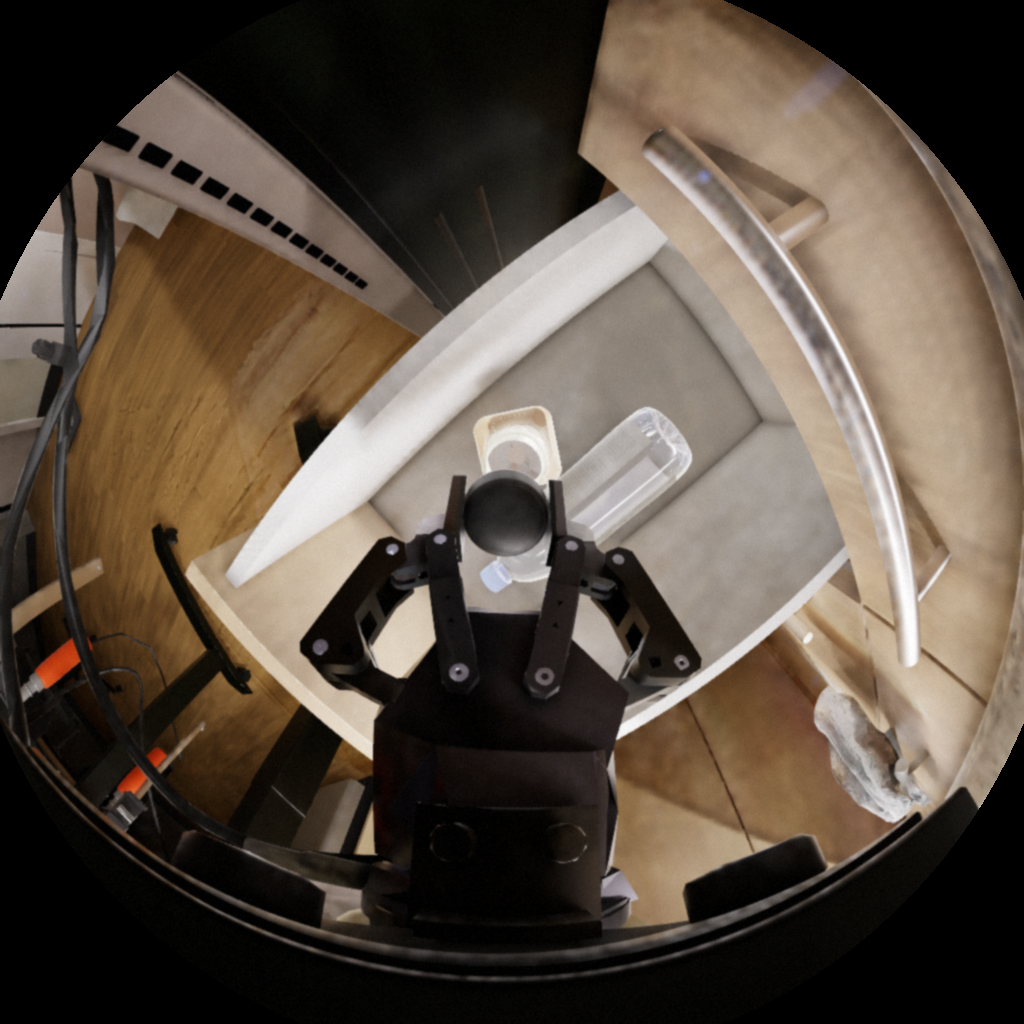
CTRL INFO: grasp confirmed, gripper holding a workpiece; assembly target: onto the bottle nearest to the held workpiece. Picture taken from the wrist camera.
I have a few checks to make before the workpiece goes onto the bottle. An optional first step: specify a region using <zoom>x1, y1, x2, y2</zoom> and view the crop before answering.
<zoom>410, 380, 600, 570</zoom>
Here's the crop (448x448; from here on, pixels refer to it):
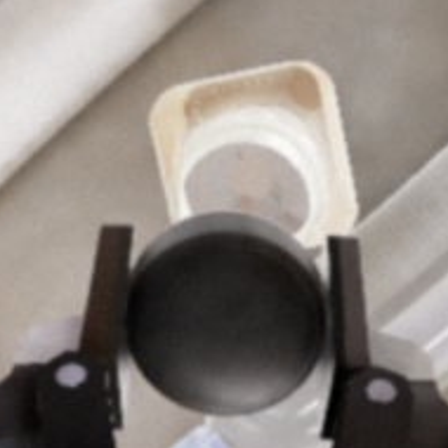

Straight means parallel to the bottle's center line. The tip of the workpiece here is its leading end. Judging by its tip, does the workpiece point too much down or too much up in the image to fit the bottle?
up

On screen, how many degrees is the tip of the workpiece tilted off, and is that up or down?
6°, up

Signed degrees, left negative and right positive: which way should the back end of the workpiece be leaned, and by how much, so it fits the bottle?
-3°

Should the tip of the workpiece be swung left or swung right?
It should be swung right.

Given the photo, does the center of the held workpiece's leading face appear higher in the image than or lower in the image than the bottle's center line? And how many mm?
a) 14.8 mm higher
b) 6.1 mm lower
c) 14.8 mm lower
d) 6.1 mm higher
c

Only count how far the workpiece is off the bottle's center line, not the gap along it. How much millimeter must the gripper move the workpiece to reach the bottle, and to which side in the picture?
2.7 mm to the right

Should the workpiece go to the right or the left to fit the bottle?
It should go to the right.
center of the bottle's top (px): (244, 208)
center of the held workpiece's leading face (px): (225, 301)
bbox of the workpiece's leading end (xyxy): [129, 208, 322, 388]
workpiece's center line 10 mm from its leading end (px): (225, 319)
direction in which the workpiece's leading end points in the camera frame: [-0.01, -0.37, 0.93]

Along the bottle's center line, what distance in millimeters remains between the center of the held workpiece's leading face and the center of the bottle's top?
Unclear when looking along the axis: about 18 to 40 mm. A look from the side would settle it.
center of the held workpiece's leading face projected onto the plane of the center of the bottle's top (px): (232, 270)
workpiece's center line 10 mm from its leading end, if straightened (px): (222, 314)
